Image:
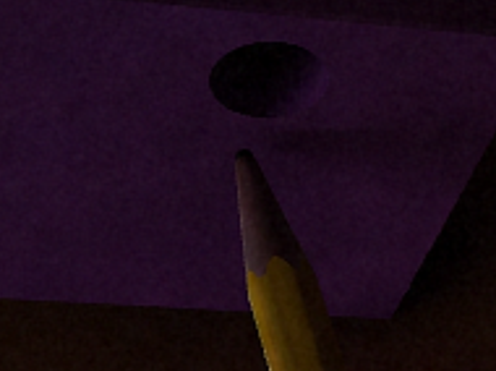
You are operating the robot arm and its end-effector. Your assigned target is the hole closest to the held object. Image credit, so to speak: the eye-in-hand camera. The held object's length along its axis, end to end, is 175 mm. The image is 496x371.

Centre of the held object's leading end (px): [242, 151]
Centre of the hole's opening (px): [269, 81]
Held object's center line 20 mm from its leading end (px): [287, 310]
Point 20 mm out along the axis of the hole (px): [275, 256]
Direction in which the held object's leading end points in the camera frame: [-0.24, -0.87, 0.43]
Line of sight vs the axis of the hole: 53.4 deg
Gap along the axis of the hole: 1.8 mm
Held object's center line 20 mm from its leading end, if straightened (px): [246, 320]
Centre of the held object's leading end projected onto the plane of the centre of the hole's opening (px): [242, 136]
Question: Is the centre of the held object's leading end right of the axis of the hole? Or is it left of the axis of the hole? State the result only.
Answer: Left
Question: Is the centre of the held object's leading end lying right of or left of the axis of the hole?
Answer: Left
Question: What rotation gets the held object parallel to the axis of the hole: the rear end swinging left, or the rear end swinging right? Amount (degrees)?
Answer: Left, 11.7 deg
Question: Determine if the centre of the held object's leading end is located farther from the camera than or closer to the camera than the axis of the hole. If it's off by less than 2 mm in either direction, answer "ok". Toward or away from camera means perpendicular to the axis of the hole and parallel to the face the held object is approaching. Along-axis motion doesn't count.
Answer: Farther
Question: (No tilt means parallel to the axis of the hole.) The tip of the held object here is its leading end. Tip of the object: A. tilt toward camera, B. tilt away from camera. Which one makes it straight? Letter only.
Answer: A
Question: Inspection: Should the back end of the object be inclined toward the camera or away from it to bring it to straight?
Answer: The back end should be inclined 2.8° away from the camera.
